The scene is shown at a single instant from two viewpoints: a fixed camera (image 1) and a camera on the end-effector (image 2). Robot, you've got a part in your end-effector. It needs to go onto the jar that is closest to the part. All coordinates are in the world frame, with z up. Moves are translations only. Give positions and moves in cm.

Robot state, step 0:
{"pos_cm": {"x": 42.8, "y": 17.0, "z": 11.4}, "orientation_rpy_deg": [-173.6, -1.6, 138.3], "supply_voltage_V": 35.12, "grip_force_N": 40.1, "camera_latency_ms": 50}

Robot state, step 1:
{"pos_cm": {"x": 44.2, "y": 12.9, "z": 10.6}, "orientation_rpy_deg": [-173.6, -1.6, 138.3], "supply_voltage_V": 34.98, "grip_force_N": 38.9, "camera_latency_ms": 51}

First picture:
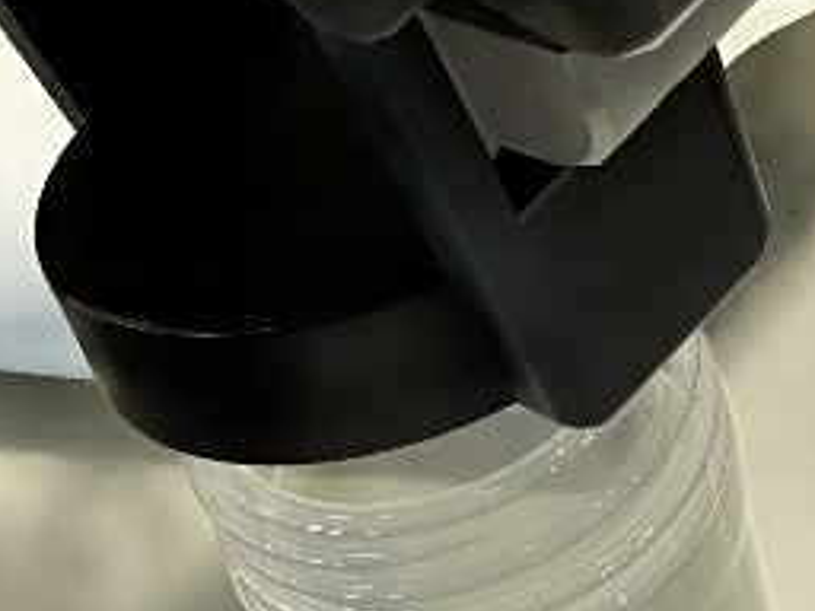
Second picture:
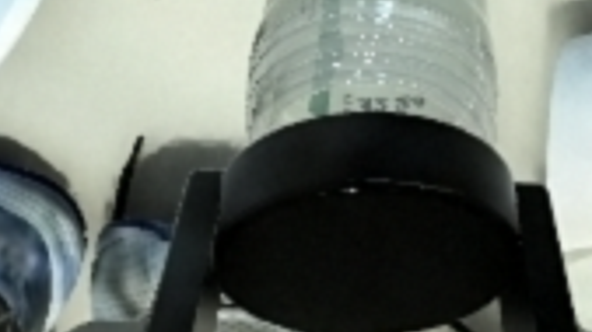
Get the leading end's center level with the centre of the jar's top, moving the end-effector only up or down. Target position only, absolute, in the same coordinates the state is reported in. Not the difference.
{"x": 44.2, "y": 12.9, "z": 9.7}
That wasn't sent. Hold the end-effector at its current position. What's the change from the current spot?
{"x": 0.0, "y": 0.0, "z": 0.0}
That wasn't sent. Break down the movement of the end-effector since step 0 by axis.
{"x": 1.4, "y": -4.1, "z": -0.8}
